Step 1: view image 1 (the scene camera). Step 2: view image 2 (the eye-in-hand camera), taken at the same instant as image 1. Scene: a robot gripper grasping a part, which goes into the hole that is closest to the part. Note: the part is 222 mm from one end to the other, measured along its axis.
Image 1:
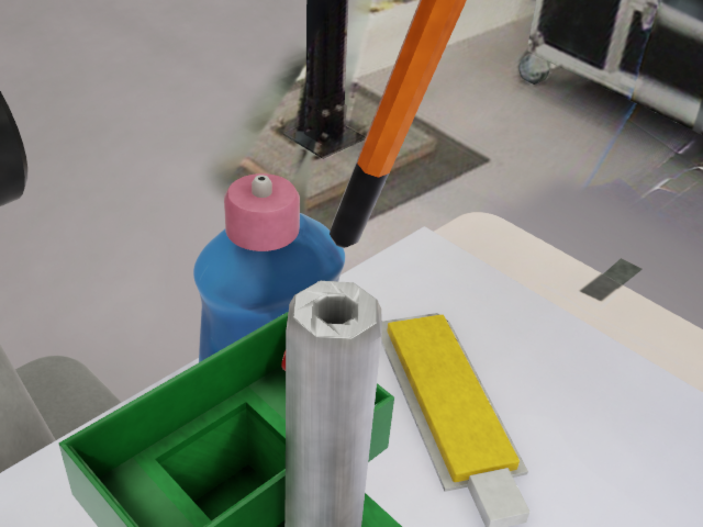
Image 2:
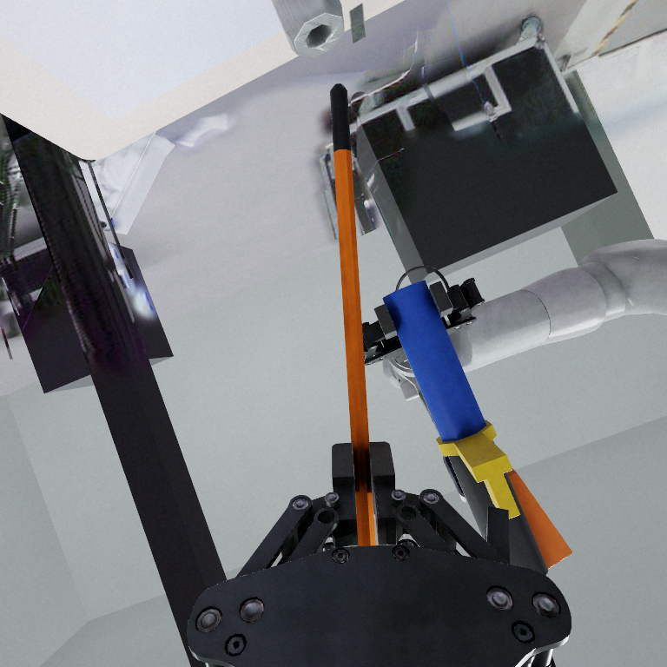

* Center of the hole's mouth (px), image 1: (335, 308)
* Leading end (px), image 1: (341, 240)
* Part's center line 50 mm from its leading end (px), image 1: (407, 85)
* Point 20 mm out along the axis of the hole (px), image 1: (339, 245)
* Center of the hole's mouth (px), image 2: (319, 36)
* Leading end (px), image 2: (338, 86)
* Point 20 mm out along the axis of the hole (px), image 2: (338, 80)
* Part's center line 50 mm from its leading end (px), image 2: (345, 208)
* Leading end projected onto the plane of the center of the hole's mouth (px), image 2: (317, 37)
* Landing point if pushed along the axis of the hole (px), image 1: (337, 310)
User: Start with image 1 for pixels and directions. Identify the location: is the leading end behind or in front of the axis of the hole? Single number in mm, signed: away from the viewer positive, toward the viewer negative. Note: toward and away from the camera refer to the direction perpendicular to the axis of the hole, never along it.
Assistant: -1
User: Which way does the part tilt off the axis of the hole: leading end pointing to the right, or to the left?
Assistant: Left
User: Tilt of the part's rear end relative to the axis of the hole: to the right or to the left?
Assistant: Right
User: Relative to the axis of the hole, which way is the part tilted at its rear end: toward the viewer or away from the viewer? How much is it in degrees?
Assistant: Toward, 15 degrees
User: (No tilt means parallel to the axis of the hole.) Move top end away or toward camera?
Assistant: away
